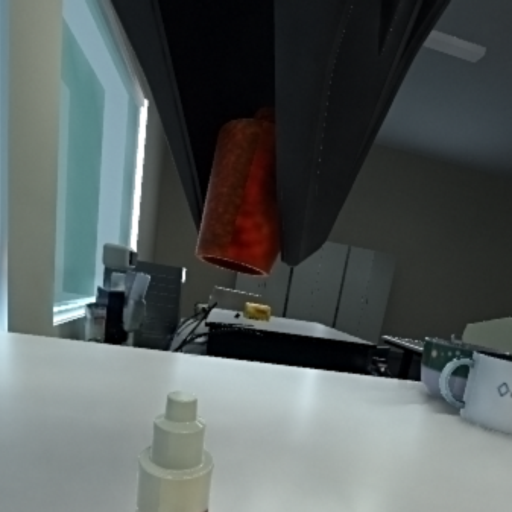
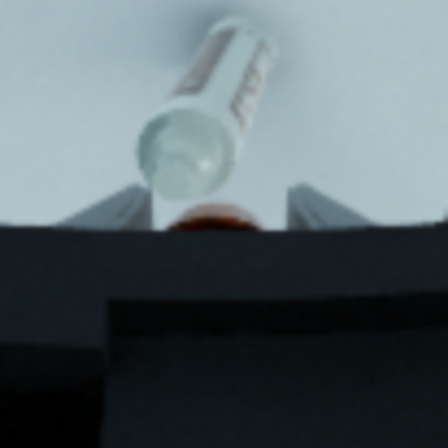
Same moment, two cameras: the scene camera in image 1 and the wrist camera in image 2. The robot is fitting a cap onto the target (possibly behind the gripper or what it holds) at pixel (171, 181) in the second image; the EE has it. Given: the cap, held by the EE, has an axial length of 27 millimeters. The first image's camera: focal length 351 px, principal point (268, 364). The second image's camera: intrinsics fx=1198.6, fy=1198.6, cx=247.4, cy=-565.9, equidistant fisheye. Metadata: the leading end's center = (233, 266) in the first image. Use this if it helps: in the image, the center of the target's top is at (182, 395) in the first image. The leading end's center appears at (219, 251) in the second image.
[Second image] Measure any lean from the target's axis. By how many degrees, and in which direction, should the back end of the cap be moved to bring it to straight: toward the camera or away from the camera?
8°, away from the camera
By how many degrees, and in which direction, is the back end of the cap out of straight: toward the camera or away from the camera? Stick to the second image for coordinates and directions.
8°, toward the camera
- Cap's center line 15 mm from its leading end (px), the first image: (252, 186)
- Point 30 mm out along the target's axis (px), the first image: (198, 258)
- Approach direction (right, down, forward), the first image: [-0.16, 0.96, 0.21]
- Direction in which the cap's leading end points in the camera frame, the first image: [-0.25, 0.96, 0.11]
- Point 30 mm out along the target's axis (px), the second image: (144, 245)
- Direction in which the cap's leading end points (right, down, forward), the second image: [0.04, 0.43, 0.90]
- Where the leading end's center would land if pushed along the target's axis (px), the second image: (235, 187)
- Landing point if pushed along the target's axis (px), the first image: (213, 410)
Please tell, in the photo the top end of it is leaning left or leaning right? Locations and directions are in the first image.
right
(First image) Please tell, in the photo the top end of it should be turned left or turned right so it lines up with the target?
left
